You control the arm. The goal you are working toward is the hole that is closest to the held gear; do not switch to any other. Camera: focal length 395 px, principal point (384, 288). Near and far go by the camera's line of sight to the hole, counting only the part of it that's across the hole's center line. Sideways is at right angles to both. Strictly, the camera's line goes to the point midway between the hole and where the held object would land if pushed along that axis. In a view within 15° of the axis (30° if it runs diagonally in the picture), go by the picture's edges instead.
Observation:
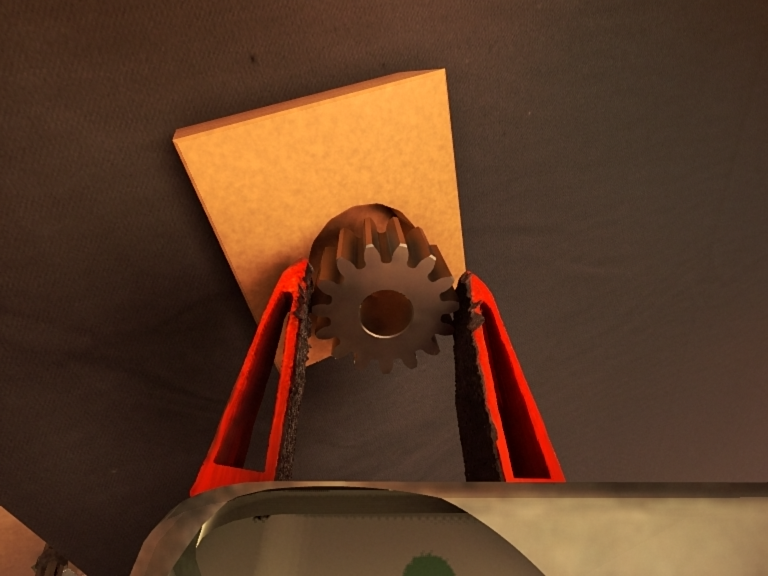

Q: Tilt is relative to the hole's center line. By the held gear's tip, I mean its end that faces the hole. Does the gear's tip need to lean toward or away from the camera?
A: It needs to lean toward the camera.
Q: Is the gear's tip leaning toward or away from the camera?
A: It's leaning away from the camera.
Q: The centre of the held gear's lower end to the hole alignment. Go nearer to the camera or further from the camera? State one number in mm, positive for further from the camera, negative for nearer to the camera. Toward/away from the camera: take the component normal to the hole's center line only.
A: 0
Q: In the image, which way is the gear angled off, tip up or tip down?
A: Tip up
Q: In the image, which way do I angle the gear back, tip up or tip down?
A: Tip down
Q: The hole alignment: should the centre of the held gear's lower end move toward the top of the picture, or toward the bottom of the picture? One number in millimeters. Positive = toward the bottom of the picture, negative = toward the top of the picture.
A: 0
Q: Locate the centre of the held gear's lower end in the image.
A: (381, 276)
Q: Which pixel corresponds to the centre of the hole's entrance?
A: (367, 263)
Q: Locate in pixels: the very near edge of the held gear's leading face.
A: (340, 230)
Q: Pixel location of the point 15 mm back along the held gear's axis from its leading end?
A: (384, 297)
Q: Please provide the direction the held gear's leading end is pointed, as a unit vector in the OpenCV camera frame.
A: [-0.06, -0.44, 0.89]
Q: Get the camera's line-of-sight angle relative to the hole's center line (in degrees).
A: 31
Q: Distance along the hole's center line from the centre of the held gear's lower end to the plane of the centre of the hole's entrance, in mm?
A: 12 mm
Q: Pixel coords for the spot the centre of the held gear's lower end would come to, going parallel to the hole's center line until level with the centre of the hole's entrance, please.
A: (368, 263)
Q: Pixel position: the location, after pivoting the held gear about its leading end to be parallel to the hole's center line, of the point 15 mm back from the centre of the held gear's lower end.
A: (400, 295)
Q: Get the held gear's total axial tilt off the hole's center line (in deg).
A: 20
